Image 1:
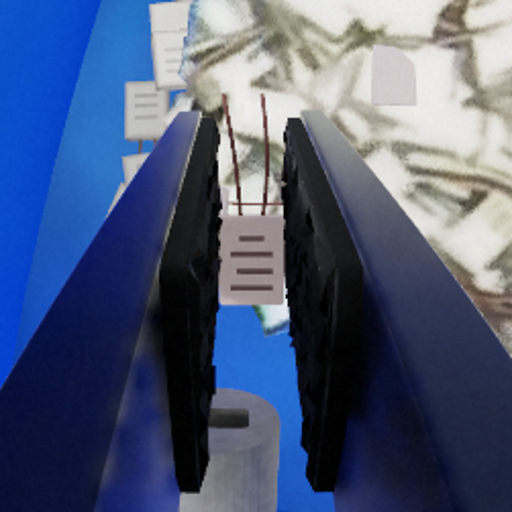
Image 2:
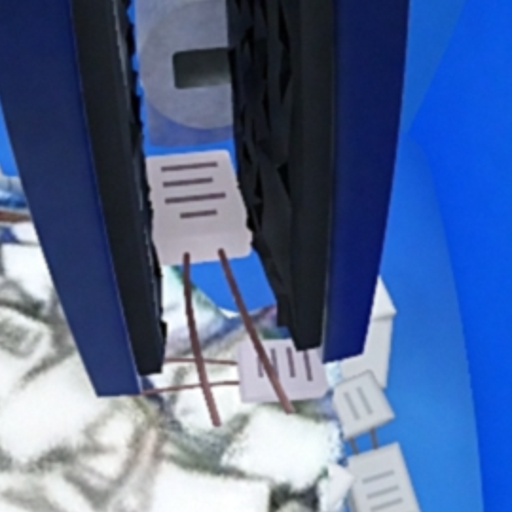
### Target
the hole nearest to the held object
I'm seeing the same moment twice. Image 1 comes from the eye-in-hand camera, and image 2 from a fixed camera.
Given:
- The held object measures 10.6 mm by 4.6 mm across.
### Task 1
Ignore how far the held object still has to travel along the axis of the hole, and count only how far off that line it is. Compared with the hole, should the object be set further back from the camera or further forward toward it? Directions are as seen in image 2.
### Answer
Further forward
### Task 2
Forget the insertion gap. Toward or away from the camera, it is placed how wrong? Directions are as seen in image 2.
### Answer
Too far away from the camera
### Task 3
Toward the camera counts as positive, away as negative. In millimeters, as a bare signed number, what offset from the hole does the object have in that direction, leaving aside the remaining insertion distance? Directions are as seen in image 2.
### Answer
-1.3
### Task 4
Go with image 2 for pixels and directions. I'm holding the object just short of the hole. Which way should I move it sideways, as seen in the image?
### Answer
Right.
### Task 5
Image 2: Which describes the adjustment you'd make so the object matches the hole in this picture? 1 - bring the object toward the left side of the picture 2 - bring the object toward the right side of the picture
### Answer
2
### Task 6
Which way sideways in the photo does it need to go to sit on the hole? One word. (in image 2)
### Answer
right
